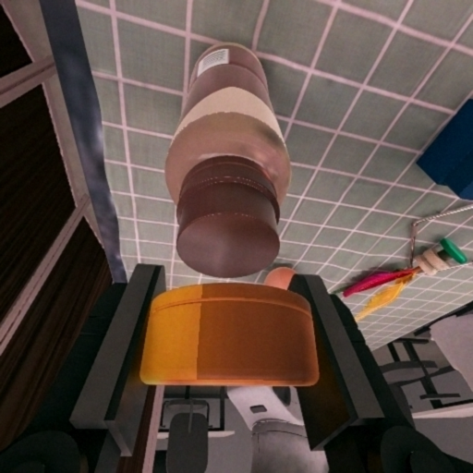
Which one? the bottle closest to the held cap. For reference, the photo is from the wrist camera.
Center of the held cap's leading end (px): (231, 310)
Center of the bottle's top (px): (228, 251)
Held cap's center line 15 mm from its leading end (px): (230, 377)
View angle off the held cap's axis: 75°
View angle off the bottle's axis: 51°
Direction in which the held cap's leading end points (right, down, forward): [0.01, -0.85, 0.53]
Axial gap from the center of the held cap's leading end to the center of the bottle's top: 22.5 mm
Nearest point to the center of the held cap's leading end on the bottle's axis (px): (229, 316)
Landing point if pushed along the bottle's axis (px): (230, 244)
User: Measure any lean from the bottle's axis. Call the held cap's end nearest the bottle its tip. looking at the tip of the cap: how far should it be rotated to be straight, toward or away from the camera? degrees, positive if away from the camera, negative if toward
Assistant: +10°
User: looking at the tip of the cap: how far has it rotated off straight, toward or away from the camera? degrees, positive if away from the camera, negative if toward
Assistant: -10°
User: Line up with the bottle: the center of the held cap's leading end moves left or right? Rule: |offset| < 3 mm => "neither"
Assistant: neither
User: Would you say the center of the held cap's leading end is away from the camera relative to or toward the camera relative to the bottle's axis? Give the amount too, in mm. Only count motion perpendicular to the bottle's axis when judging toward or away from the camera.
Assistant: Toward, 3.6 mm
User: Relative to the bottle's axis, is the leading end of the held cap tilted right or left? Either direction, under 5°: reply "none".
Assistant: none
